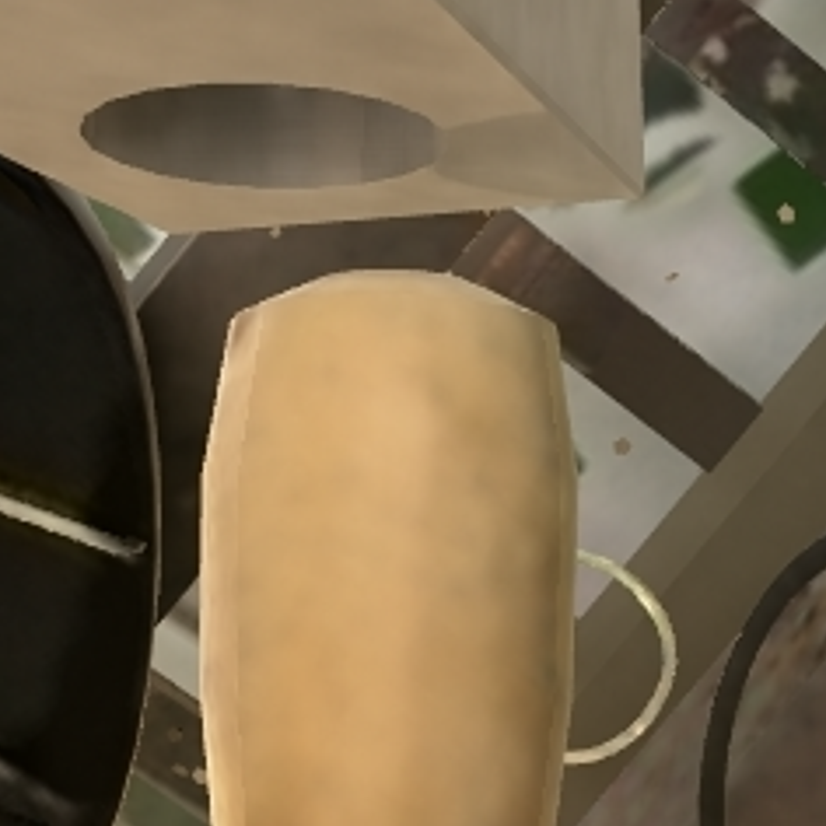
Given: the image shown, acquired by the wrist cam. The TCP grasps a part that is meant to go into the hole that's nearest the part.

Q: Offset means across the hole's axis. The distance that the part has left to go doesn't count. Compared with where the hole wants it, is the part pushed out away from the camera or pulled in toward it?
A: Pulled in
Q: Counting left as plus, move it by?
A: 8.6 mm
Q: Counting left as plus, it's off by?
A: -8.6 mm
